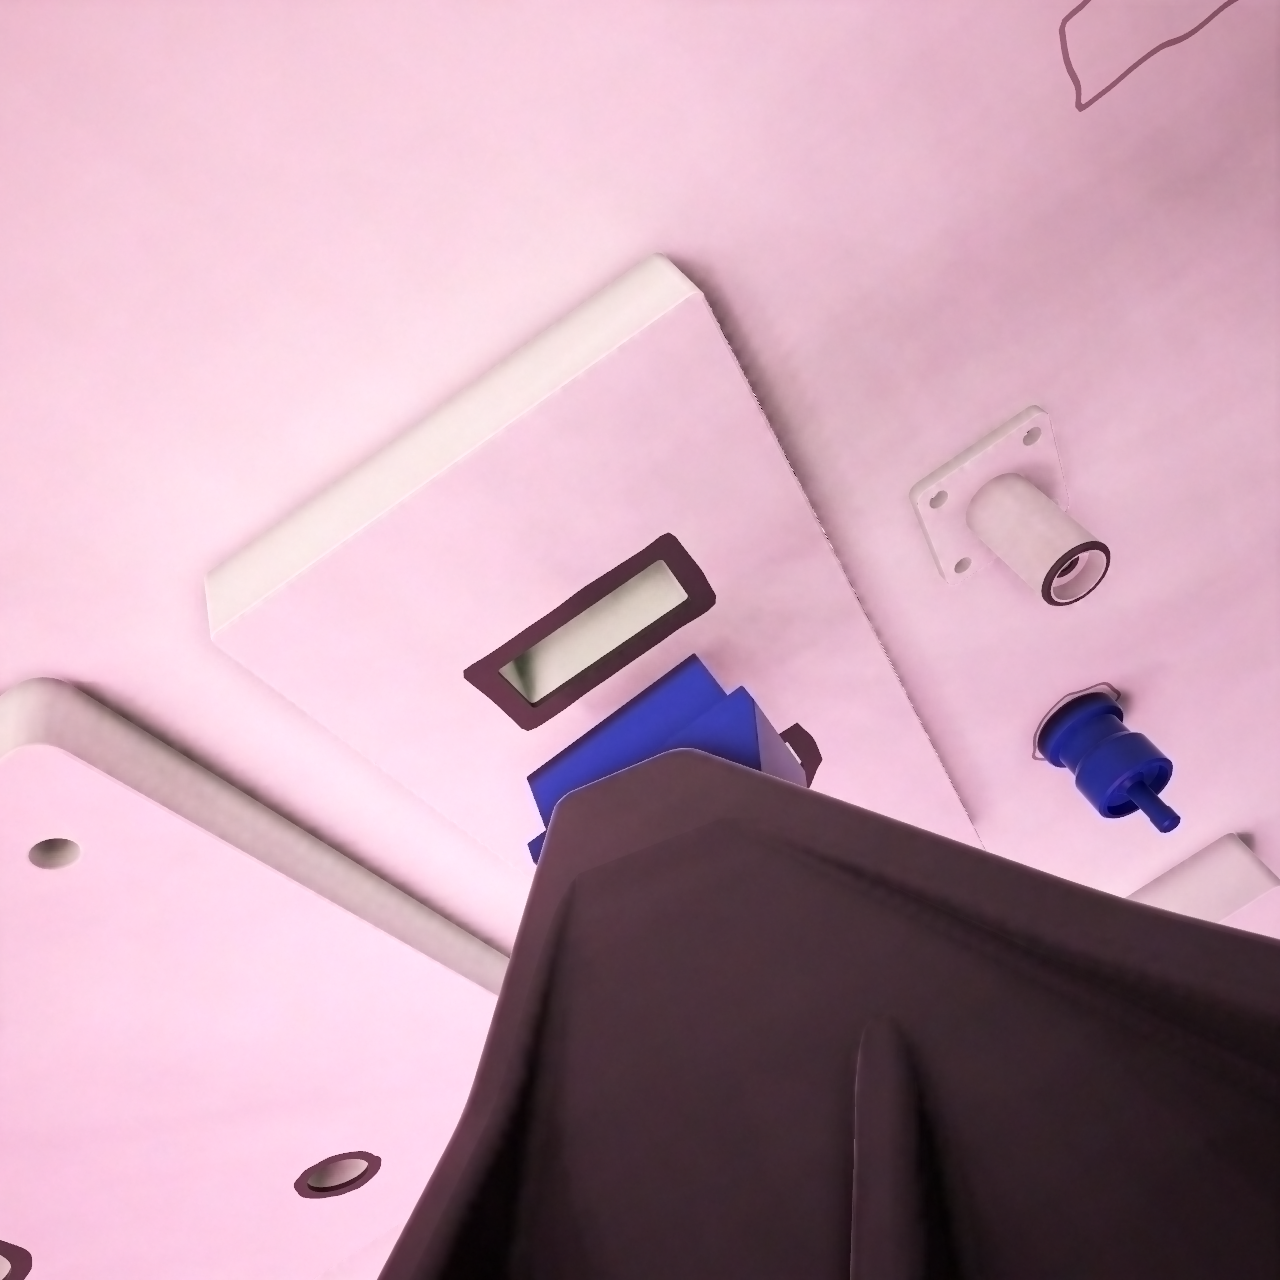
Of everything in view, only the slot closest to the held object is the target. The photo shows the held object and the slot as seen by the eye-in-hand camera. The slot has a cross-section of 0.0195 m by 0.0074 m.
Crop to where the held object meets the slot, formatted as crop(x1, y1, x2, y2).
crop(400, 490, 820, 910)
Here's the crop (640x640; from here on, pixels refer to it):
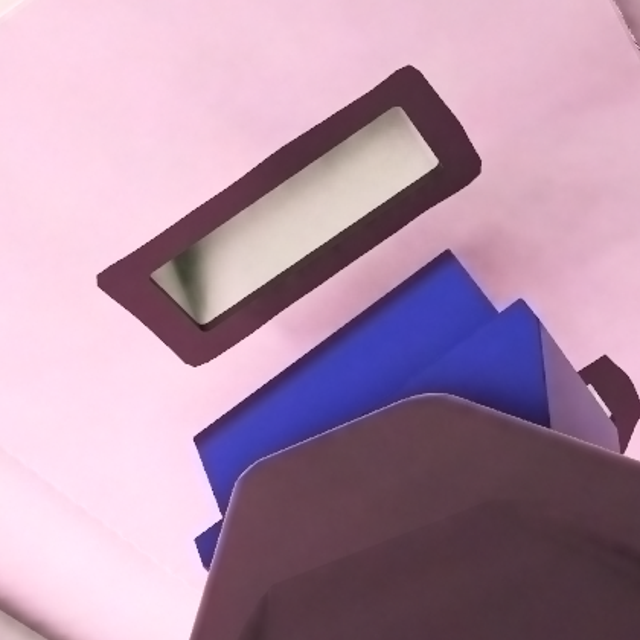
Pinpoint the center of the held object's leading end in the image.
[348, 377]
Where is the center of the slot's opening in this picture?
[298, 222]
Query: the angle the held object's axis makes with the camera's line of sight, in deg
35°
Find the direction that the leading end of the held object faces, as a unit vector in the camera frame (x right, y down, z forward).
[-0.29, -0.43, 0.86]
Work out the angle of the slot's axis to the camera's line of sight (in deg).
44°
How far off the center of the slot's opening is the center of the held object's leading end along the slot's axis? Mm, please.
13.4 mm
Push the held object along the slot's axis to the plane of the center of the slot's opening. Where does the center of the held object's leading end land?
[275, 234]
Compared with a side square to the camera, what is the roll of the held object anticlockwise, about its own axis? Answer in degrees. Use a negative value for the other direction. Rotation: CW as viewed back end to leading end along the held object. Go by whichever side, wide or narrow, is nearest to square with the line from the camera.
+8
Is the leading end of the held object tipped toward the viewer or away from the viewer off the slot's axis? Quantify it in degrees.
away, 15°
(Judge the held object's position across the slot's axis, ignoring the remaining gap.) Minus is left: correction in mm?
1.7 mm
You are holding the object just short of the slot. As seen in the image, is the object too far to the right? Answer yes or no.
No
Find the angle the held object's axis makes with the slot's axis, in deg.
15°
